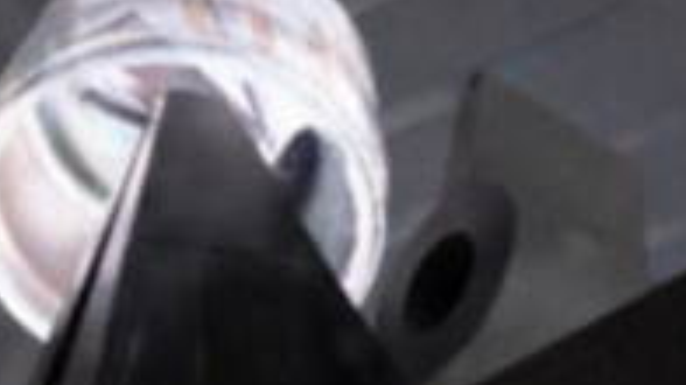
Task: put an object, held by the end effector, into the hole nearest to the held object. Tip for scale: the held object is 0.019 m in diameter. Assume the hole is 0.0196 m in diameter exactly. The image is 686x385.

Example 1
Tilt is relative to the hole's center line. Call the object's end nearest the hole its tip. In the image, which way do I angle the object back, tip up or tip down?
Tip down
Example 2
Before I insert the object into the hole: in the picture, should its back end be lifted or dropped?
Lifted
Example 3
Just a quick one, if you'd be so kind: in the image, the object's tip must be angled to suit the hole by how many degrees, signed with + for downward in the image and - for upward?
+6°
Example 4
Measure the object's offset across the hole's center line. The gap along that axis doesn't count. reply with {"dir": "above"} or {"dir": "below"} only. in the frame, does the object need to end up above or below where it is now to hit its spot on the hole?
{"dir": "below"}
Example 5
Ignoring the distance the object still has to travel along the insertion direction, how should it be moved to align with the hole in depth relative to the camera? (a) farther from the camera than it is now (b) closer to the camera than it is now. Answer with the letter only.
a
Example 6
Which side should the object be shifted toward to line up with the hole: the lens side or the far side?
the far side
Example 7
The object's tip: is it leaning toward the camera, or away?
away
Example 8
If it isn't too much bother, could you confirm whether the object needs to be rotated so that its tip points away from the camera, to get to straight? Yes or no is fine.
No
